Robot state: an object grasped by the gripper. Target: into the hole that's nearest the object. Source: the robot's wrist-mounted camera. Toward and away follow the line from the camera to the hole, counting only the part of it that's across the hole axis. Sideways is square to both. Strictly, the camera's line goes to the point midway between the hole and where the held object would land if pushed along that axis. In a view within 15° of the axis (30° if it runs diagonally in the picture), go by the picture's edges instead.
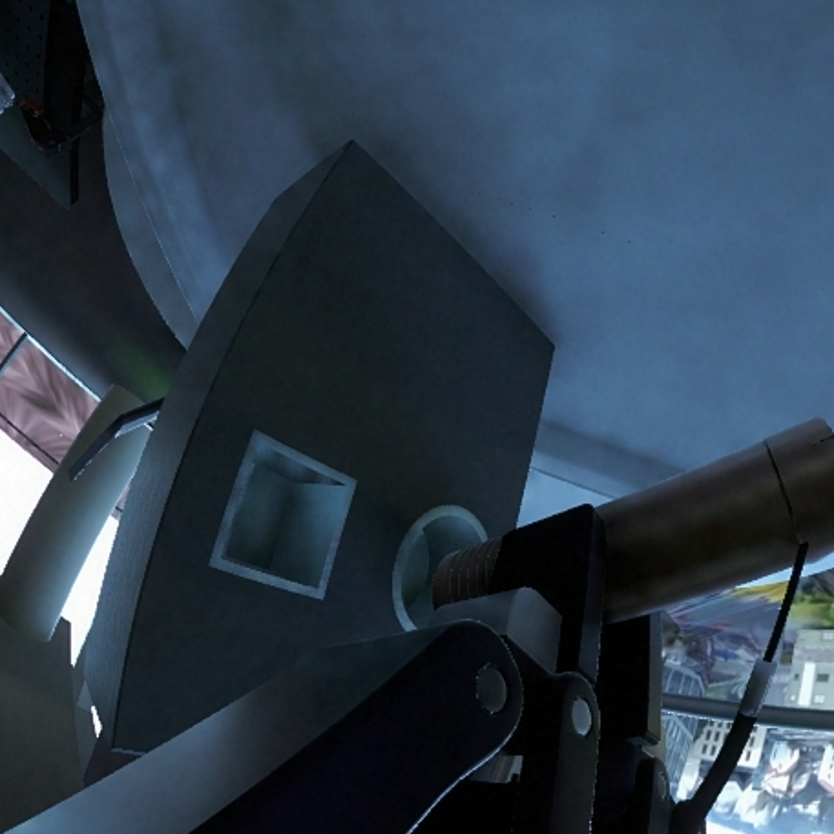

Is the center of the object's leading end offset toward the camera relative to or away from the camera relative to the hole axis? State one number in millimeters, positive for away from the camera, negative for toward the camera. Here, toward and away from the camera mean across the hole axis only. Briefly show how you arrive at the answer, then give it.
Leading end at [468, 604], hole at [447, 576]
Gap along the axis ≈ 5.3 mm
Pushed straight in, it lands at [452, 601]
Its miss has a component of 10.3 px away from the camera
Scale that way ≈ 2.59 px/mm
Offset = 10.3 / 2.59 = 4.0 mm
Final answer: 4.0
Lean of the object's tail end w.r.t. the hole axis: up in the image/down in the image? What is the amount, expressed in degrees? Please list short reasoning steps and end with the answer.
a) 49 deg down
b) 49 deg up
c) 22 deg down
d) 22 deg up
Leading end at [468, 604]
50 mm back along its center line: [655, 548]
If it were straight, that would be at [659, 639]
The difference has a component of 90.5 px up in the image
At about 4.89 px/mm, that's 90.5 / 4.89 = 18.5 mm
Its tail end leans asin(18.5 / 50) = 22° that way, so its leading end points down in the image
Final answer: d
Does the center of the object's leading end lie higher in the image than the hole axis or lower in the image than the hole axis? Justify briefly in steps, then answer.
Leading end at [468, 604], hole at [447, 576]
Gap along the axis ≈ 5.3 mm
Pushed straight in, it lands at [452, 601]
Its miss has a component of 22.7 px down in the image
Scale that way ≈ 3.85 px/mm
Offset = 22.7 / 3.85 = 5.9 mm
Final answer: lower
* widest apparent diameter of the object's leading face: 108 px
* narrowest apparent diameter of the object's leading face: 66 px
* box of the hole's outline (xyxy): [400, 515, 486, 636]
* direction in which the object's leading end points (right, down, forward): [-0.81, 0.38, 0.46]
